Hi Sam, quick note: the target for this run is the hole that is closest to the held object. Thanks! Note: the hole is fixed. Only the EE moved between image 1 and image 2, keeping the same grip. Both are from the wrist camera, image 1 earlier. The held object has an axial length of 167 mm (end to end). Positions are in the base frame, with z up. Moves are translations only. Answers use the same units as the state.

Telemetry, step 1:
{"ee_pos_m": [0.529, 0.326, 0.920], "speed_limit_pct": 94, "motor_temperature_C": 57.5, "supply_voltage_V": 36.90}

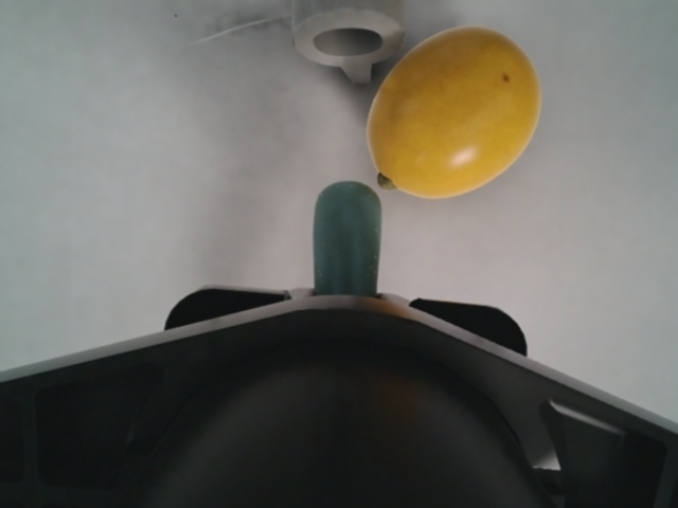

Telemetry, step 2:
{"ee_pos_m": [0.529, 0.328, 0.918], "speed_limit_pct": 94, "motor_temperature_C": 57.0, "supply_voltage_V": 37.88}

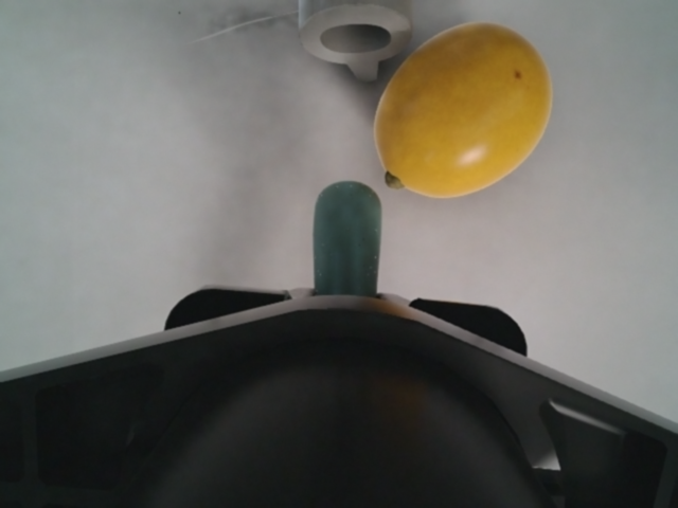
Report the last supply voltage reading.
37.88 V

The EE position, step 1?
[0.529, 0.326, 0.920]
